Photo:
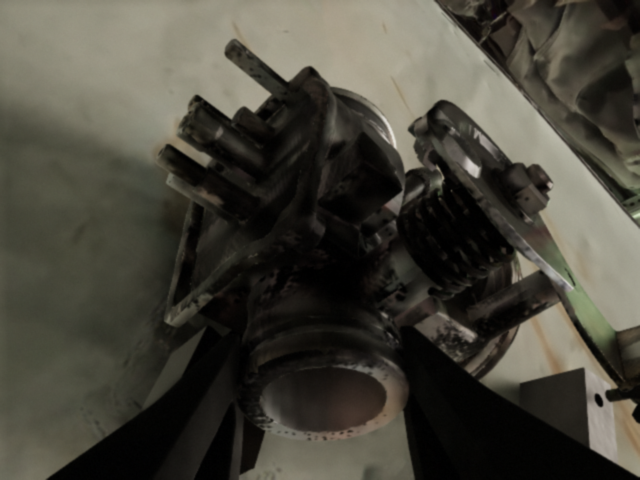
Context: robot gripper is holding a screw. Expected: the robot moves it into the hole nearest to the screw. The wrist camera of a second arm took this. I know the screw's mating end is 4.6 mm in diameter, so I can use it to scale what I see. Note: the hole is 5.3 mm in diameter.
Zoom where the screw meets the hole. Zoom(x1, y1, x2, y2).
zoom(540, 350, 640, 450)
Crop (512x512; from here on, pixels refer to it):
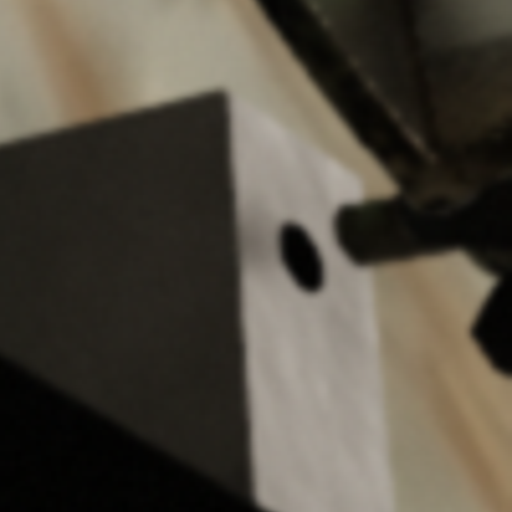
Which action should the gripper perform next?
Shift the screw 1 mm down in the image and 2 mm closer to the camera. Then push it straight in.
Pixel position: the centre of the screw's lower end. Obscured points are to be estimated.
[349, 236]
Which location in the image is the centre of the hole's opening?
[301, 257]
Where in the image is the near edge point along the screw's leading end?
[332, 239]
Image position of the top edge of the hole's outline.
[288, 221]
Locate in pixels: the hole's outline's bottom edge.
[315, 293]
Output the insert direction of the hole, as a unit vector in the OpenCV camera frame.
[-0.53, 0.41, 0.74]
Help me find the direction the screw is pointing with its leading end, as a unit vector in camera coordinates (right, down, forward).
[-0.50, 0.39, 0.77]
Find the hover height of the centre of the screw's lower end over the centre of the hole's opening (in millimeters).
3
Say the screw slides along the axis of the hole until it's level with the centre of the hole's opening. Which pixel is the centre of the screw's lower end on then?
[308, 244]
